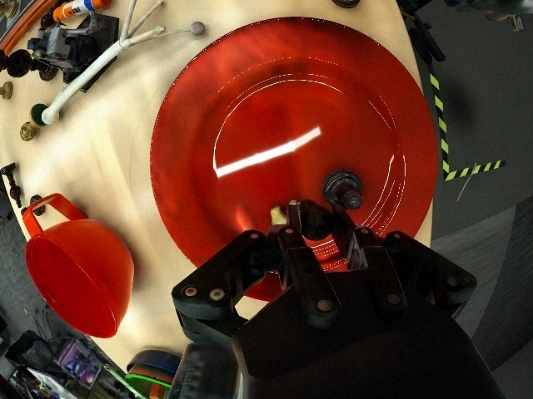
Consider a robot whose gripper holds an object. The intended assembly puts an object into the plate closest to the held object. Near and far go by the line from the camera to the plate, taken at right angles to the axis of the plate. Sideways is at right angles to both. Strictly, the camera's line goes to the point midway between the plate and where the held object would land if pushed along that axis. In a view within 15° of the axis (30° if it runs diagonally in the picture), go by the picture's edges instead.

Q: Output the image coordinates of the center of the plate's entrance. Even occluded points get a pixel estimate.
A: (305, 172)

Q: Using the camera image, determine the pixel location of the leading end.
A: (307, 208)

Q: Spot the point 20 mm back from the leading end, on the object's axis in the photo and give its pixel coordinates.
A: (312, 216)

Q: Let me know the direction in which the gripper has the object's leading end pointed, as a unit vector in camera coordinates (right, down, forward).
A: [-0.01, -0.28, 0.96]

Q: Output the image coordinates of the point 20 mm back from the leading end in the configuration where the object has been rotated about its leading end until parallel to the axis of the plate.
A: (311, 218)

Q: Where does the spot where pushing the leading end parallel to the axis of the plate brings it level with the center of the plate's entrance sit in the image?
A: (307, 208)

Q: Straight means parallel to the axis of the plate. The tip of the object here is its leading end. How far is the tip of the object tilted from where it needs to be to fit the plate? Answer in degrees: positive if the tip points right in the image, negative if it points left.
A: -3°

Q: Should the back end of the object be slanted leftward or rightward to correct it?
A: It should be slanted leftward.

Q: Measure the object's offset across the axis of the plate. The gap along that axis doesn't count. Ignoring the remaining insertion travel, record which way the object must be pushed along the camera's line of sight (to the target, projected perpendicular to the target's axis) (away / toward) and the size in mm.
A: Toward, 28 mm

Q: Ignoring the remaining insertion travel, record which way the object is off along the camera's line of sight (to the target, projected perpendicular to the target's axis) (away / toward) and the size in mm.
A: Away, 28 mm

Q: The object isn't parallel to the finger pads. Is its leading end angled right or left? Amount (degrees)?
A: 3° left

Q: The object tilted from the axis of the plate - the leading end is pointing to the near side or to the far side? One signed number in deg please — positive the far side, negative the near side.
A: +2

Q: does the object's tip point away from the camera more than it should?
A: yes
